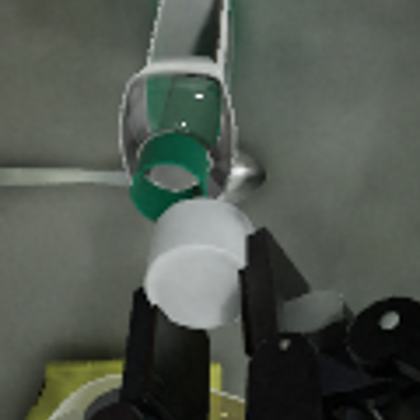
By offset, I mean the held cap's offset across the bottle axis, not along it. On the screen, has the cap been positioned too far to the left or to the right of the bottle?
It has been positioned too far to the right.

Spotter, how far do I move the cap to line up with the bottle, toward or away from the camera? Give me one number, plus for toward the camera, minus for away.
-8.0 mm
